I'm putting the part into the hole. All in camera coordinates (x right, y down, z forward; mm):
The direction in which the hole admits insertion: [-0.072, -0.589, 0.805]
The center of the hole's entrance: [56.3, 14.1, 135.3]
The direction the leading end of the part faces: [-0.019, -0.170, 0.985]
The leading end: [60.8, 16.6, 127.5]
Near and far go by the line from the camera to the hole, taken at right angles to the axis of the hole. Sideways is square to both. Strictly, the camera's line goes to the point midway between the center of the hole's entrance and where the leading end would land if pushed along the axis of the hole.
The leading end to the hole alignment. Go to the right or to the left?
Left
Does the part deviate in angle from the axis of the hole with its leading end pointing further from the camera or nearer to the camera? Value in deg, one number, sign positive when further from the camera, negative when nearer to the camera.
23
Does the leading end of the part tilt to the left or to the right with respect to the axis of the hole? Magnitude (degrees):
13° left
